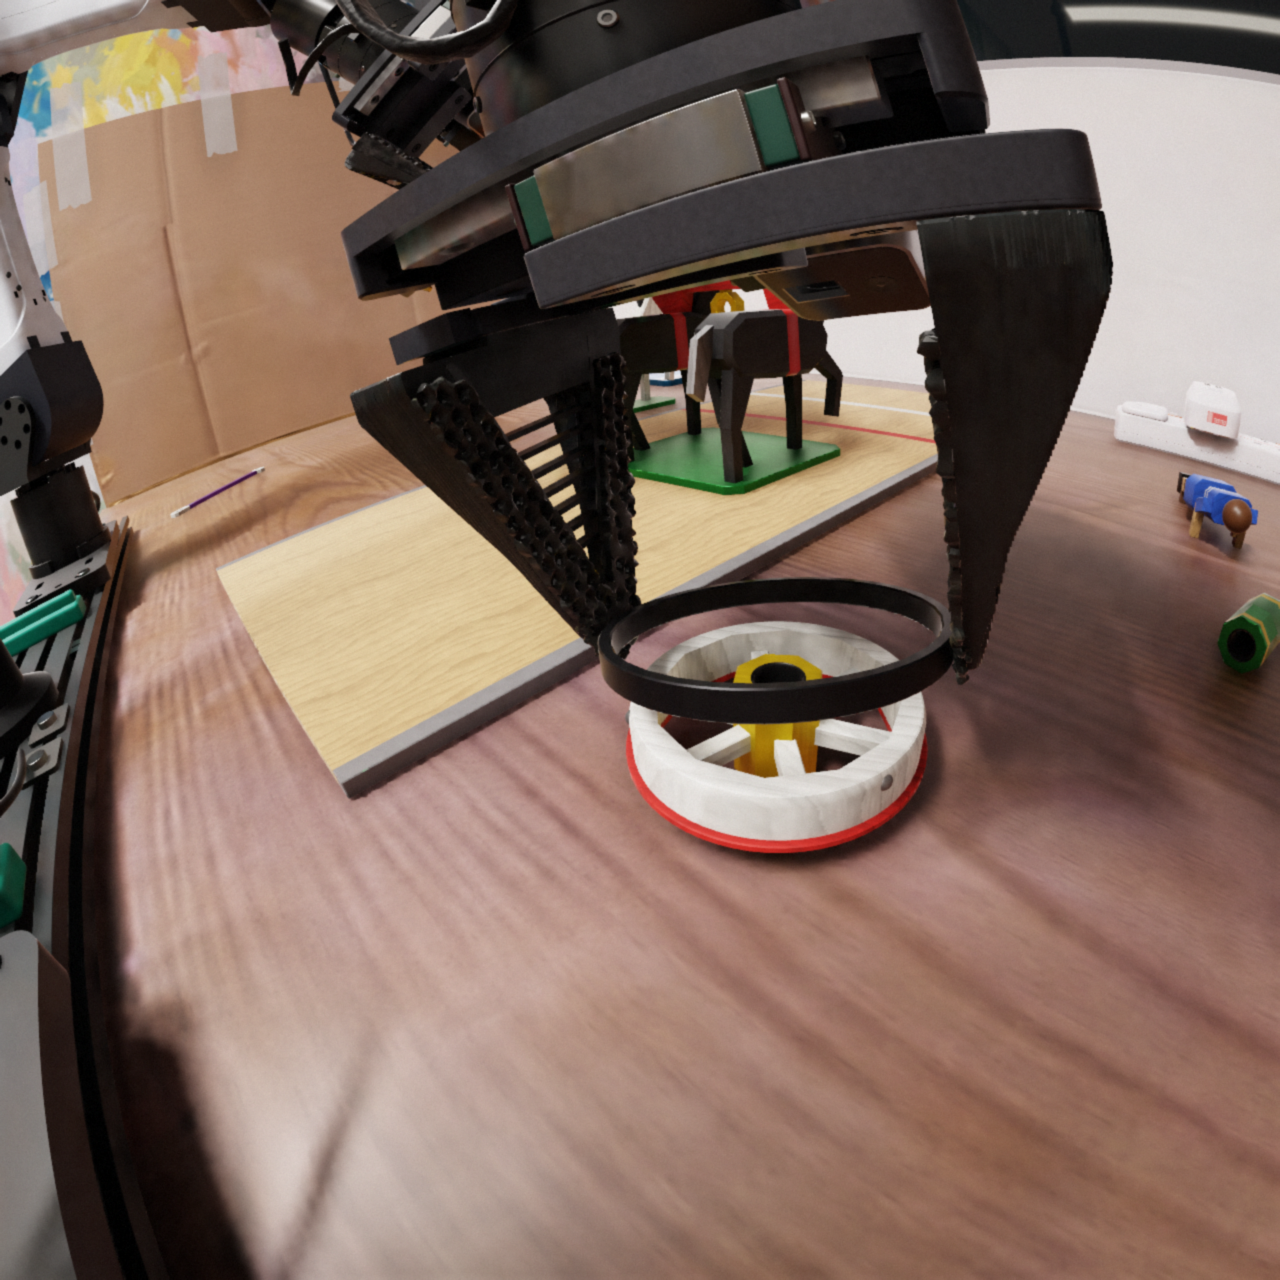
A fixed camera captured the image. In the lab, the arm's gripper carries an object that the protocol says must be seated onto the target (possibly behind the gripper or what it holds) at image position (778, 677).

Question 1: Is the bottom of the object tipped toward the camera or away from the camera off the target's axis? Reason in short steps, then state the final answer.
If it were straight, the object would be seen about 59° from end-on
It's seen about 71° from end-on
Its back end leans 71 - 59 = 12° away from the camera, so its bottom points toward the camera
So: toward

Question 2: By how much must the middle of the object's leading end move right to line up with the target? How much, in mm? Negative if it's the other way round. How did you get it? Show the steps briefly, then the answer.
Bottom at [777, 646], target at [778, 677]
Gap along the axis ≈ 9.2 mm
Pushed straight on, it lands at [776, 683]
Its miss has a component of 1.3 px left
Scale that way ≈ 4.67 px/mm
Offset = 1.3 / 4.67 = 0.3 mm
So: 0.3

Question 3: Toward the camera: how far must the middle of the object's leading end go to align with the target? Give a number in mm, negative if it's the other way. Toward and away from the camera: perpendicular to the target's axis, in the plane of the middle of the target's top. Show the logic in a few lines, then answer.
Bottom at [777, 646], target at [778, 677]
Gap along the axis ≈ 9.2 mm
Pushed straight on, it lands at [776, 683]
Its miss has a component of 5.9 px toward the camera
Scale that way ≈ 2.65 px/mm
Offset = 5.9 / 2.65 = 2.2 mm
So: -2.2

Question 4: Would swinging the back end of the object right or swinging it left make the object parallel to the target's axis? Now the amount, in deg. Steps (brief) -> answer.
Bottom at [777, 646]
10 mm back along its center line: [774, 599]
If it were straight, that would be at [777, 603]
The difference has a component of 2.7 px left
At about 5.02 px/mm, that's 2.7 / 5.02 = 0.5 mm
Its back end leans asin(0.5 / 10) = 3° that way, so its bottom points right
So: 3° right

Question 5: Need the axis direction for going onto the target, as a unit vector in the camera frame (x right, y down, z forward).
[0.11, 0.86, 0.50]

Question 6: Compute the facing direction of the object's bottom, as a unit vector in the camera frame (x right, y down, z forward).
[0.12, 0.95, 0.30]

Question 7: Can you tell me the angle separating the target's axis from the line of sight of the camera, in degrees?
56

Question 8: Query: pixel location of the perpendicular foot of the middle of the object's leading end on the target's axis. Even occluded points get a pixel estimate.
[778, 641]

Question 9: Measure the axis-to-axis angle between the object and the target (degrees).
12
